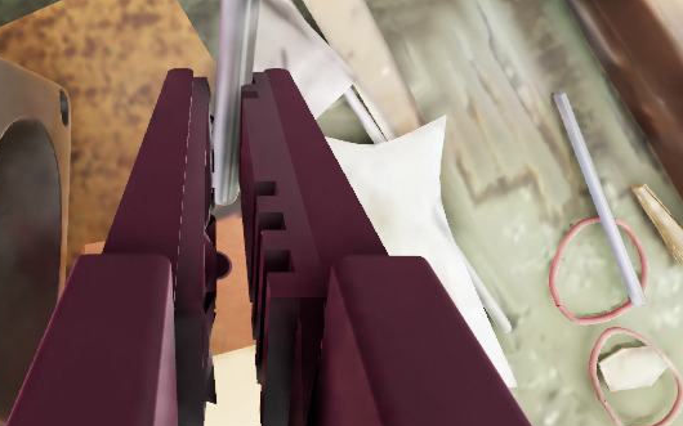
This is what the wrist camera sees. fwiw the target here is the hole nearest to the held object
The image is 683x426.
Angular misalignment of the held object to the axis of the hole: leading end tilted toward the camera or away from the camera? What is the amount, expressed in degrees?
Away, 9°
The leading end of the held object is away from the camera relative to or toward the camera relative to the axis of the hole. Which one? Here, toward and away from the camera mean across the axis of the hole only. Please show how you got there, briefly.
Leading end at (223, 194), hole at (213, 264)
Gap along the axis ≈ 18.1 mm
Pushed straight in, it lands at (214, 279)
Its miss has a component of 14.6 px toward the camera
Scale that way ≈ 4.5 px/mm
Offset = 14.6 / 4.5 = 3.2 mm
So: Toward
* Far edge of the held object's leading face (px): (224, 183)
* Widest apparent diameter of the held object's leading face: 31 px
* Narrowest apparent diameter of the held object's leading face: 24 px
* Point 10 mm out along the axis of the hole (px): (217, 220)
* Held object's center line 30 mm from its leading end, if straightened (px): (240, 20)
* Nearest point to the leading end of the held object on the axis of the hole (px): (221, 182)
